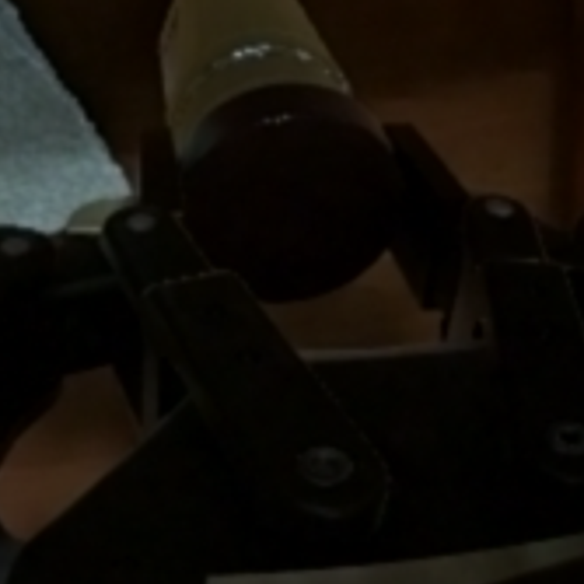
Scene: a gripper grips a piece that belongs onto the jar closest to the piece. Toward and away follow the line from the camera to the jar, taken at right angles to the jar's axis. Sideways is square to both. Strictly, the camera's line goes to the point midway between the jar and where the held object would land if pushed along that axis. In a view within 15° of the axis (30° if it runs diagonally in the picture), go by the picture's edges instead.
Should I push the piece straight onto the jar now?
Not yet. Swing the piece's tail end 3.1° toward the viewer, pivoting on its leading end. Then push it straight on.
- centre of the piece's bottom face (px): (282, 180)
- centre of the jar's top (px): (275, 160)
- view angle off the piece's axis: 36.6°
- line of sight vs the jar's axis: 32.0°
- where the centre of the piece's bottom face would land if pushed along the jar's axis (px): (274, 156)
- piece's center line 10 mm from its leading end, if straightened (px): (291, 209)
